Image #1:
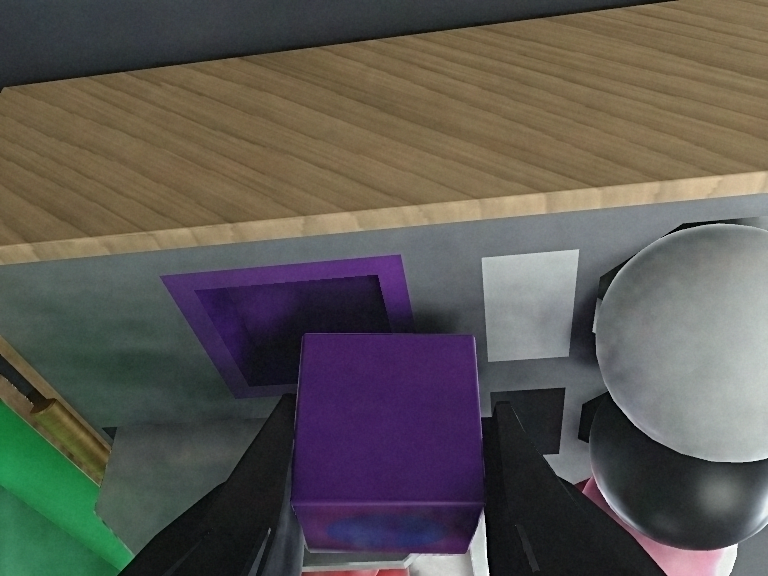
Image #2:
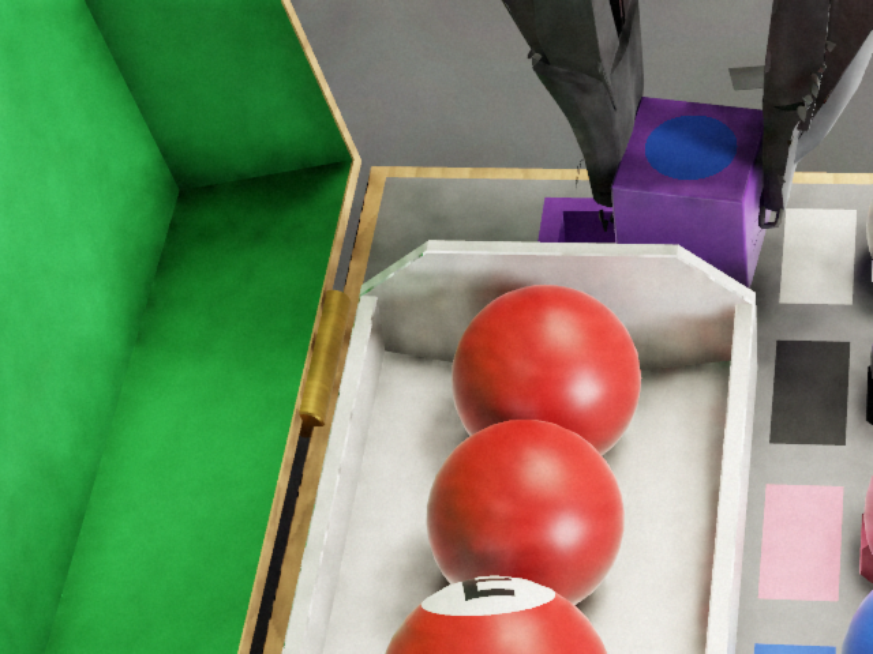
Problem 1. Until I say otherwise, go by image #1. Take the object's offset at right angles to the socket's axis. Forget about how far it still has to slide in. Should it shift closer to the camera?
No
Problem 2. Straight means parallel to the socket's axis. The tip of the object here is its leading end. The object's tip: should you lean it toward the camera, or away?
away
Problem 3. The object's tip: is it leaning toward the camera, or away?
toward
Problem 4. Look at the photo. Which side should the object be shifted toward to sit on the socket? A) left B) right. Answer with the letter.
A
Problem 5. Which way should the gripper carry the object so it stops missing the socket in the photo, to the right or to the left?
It should carry it to the left.
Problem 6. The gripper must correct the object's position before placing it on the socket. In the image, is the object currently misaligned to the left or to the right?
To the right
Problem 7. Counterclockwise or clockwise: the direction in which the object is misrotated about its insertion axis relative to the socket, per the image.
clockwise
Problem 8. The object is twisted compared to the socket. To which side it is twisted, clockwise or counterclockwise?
Clockwise
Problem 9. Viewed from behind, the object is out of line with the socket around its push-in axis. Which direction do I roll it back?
Counterclockwise
